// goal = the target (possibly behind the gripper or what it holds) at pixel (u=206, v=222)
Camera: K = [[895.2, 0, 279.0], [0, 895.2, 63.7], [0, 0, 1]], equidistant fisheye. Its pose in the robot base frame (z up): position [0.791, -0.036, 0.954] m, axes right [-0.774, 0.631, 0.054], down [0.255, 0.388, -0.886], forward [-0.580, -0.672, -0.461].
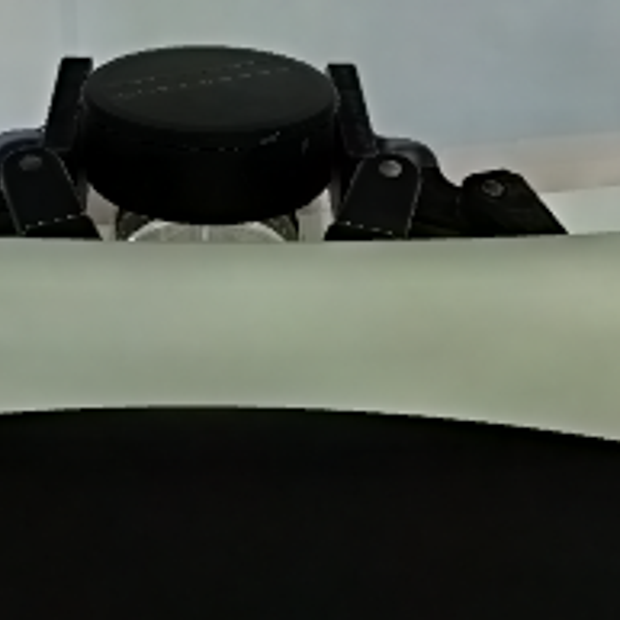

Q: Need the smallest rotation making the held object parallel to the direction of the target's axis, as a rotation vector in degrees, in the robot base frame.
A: [-7, 5, 0]

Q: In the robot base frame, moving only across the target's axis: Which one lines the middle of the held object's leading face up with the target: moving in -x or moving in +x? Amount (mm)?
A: -x, 7.9 mm

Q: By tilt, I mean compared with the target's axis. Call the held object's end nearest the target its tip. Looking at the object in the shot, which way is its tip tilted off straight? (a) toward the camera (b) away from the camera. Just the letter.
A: a

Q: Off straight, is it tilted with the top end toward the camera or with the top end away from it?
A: Top away

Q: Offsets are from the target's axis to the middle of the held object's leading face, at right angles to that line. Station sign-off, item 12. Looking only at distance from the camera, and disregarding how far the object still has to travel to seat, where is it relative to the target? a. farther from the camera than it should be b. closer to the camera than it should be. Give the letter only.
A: b

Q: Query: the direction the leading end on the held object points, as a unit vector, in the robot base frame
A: [0.09, 0.12, -0.99]
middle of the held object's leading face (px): (208, 165)
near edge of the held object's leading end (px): (207, 226)
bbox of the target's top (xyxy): [109, 167, 305, 288]
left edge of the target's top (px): (108, 220)
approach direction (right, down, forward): [-0.05, 0.89, 0.46]
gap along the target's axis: 26.6 mm
